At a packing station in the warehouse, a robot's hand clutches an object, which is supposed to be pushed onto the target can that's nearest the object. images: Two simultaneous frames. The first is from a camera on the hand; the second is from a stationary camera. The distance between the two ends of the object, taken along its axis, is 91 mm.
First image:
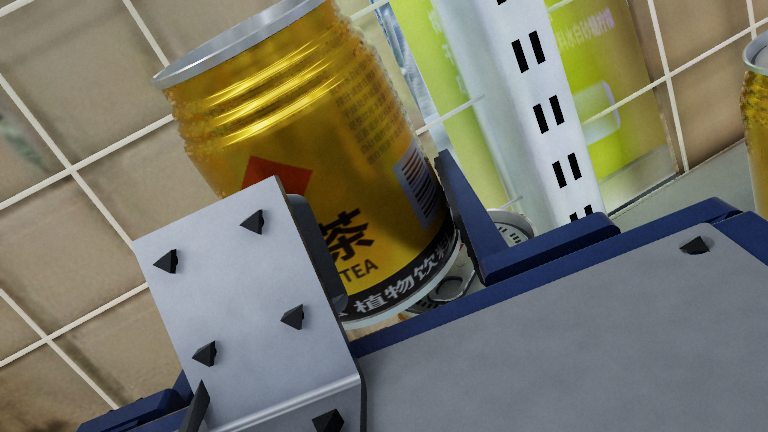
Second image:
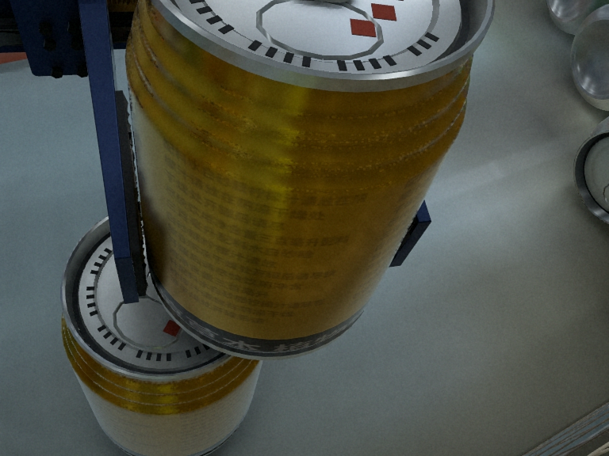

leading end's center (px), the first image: [377, 263]
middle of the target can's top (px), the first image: [457, 255]
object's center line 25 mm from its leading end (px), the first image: [346, 209]
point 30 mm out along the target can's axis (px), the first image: [425, 188]
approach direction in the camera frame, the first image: [0.42, 0.80, 0.43]
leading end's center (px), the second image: [265, 253]
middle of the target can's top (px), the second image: [168, 279]
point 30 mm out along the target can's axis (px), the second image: [164, 222]
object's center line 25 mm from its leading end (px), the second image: [275, 201]
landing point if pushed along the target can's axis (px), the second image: [261, 270]
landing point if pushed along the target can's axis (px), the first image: [388, 282]
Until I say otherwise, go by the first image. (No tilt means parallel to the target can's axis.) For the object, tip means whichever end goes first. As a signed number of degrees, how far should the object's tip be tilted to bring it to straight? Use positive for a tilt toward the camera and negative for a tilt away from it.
+2°
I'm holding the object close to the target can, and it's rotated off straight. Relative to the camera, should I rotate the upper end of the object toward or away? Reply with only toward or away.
away
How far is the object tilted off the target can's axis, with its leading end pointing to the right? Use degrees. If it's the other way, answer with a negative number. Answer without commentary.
+1
